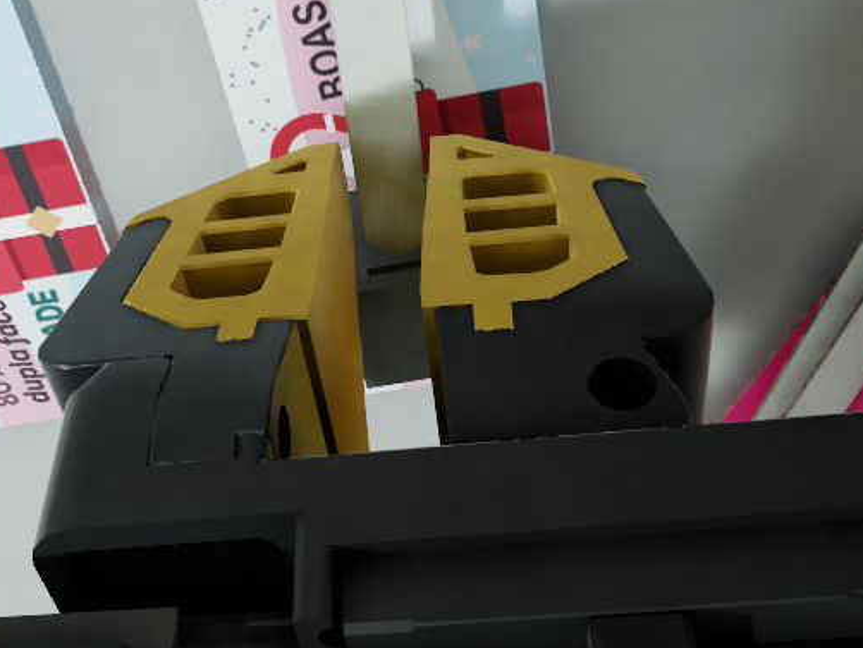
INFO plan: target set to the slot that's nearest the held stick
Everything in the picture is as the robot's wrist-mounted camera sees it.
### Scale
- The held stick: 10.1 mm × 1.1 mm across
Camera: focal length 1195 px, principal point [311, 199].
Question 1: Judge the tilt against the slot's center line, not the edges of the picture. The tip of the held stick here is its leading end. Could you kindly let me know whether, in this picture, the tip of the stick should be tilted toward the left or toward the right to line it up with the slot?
The tip should be tilted toward the right.

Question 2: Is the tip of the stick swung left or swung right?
It's swung left.

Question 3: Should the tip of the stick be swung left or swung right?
It should be swung right.

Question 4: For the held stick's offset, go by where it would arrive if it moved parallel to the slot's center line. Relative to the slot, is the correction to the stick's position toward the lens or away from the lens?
Toward the lens

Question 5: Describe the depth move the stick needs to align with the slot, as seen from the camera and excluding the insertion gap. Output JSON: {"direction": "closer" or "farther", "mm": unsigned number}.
{"direction": "closer", "mm": 2.3}
